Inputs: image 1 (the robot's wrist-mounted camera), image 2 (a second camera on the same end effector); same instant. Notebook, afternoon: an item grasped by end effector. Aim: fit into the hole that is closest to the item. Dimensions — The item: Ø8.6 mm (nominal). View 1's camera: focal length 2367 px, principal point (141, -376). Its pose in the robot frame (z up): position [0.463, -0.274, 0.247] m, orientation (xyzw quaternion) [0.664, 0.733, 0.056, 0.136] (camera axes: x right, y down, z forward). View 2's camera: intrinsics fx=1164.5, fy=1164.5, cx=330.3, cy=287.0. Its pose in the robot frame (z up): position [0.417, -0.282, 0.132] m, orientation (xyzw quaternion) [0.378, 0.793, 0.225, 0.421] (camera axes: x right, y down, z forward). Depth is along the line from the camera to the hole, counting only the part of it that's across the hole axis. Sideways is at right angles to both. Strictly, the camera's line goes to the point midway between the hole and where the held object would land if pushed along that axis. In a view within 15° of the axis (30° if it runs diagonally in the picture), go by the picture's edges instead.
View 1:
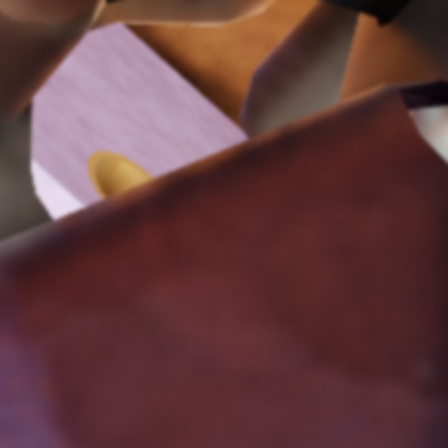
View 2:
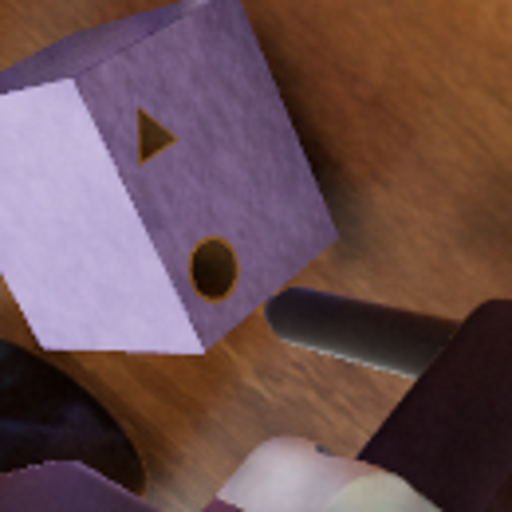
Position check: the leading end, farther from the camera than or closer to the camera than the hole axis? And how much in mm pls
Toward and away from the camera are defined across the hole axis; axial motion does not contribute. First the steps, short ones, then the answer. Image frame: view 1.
View 1: leading end at (262, 129), hole at (132, 193)
View 2: leading end at (278, 311), hole at (213, 269)
Let g be the gap along the axis, d the offset away from view 1's camera, and s the offset to the right in view 1
s ≈ 5.2 mm
In view 1 it looks 12.8 mm out along the axis: 0.89 g + 0.45 d - 0.01 s = 12.8
In view 2 it looks 6.8 mm across the axis (down is positive): -0.44 d + 0.9 s = 6.8
Solving: g = 16.9 mm, d = -4.8 mm
Answer: 4.8 mm closer
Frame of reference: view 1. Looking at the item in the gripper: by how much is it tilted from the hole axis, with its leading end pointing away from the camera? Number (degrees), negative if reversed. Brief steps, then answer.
If it were straight, the item would be seen about 66° from end-on
It's seen about 51° from end-on
Its tail end leans 66 - 51 = 15° closer to the camera, so its leading end points farther from the camera
Answer: +15
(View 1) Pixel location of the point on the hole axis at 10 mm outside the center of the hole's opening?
(193, 125)
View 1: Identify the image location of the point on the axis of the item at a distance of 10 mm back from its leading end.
(319, 67)
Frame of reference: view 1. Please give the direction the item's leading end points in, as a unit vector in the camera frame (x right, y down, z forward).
[-0.51, 0.69, 0.52]
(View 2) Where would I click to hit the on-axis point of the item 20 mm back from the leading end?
(353, 329)
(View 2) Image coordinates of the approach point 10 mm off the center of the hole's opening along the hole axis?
(255, 267)
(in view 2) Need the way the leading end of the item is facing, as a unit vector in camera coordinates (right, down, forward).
[-0.55, -0.11, 0.83]
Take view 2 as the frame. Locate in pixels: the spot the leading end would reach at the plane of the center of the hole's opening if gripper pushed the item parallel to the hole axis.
(206, 311)
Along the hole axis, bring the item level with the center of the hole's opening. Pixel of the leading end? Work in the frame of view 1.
(156, 247)
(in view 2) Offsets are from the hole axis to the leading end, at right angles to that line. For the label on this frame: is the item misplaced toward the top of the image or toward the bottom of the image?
Bottom
